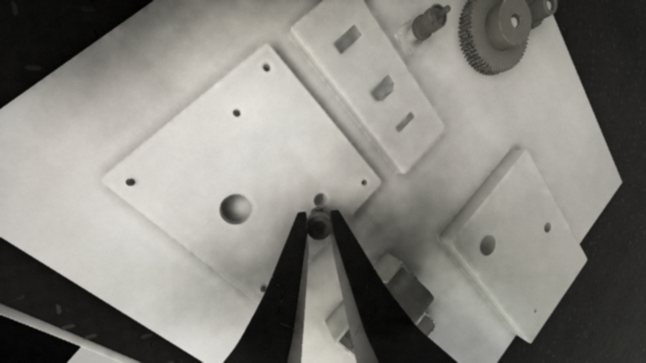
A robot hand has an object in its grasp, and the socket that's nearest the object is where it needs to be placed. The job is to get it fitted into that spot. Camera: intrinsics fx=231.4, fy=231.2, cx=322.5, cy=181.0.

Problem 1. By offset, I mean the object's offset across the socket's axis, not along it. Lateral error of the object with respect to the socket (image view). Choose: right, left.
Left
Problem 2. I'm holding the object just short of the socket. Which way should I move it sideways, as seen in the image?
Right.
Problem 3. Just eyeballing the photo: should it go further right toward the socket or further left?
It should go further right.
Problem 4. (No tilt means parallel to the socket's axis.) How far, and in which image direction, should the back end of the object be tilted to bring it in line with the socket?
15° to the right
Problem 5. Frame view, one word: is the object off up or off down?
down
